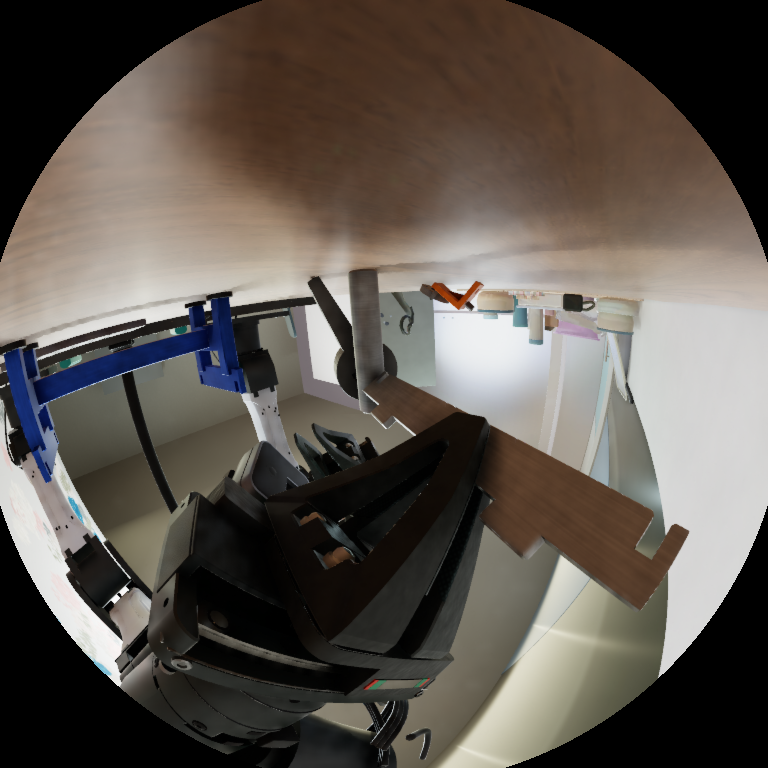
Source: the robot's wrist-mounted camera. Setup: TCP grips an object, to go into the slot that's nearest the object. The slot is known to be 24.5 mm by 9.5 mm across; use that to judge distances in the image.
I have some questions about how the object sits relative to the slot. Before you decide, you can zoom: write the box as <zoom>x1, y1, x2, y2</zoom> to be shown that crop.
<zoom>340, 340, 440, 440</zoom>
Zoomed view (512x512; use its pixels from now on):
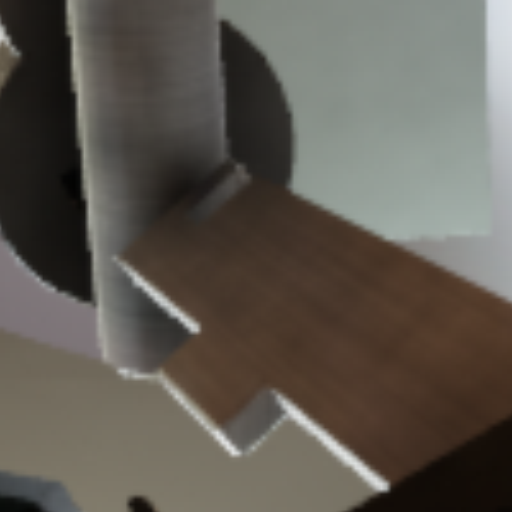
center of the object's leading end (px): (182, 220)
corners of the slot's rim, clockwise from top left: (58, 178), (196, 91), (225, 142), (90, 228)
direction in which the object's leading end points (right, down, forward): [-0.36, -0.22, 0.91]
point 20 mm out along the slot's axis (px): (174, 193)
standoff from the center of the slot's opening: 27.9 mm
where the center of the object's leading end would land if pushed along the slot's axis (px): (137, 171)
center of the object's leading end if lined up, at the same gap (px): (188, 208)
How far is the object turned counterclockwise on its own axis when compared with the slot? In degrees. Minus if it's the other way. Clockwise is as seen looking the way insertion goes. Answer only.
7.3
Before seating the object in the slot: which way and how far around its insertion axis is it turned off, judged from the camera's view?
counterclockwise 7.3°
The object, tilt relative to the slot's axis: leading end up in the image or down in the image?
down
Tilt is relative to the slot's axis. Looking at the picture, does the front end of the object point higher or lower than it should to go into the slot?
lower
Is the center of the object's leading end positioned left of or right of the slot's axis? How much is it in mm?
left, 0.9 mm
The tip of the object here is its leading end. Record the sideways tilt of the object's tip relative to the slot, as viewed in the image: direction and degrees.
Left, 5.1°
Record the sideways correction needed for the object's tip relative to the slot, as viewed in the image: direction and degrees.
Right, 5.1°
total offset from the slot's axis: 1.9 mm
